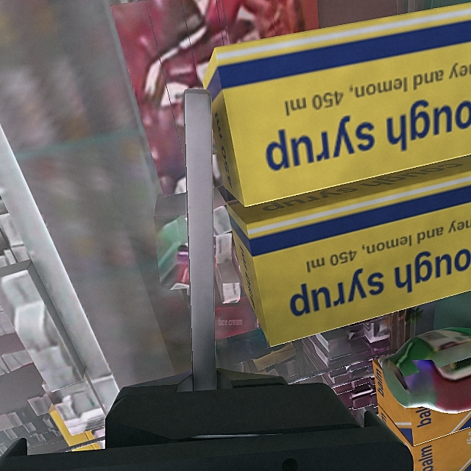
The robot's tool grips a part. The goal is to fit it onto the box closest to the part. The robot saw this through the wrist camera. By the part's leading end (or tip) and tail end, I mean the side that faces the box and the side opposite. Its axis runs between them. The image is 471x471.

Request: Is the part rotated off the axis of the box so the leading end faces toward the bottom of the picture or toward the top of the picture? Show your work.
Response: Leading end at [212, 264]
10 mm back along its center line: [194, 265]
If it were straight, that would be at [195, 269]
The difference has a component of 3.9 px toward the top of the picture
At about 1.84 px/mm, that's 3.9 / 1.84 = 2.1 mm
Its tail end leans asin(2.1 / 10) = 12° that way, so its leading end points toward the bottom of the picture
Answer: down

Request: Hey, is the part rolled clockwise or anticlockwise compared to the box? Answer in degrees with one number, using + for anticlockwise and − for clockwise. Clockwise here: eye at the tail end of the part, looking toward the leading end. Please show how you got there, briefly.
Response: Across its leading end, its midline runs from [210, 104] to [214, 395]
Matched to the box, that would run from [210, 103] to [214, 390]
So it's rolled about 3° anticlockwise
Answer: 3

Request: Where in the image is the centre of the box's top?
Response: [245, 265]

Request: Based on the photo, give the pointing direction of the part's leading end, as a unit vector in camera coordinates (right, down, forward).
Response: [1.00, -0.02, 0.10]

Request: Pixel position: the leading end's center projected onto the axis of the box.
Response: [214, 273]

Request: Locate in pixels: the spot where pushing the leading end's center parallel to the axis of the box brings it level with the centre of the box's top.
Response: [245, 256]
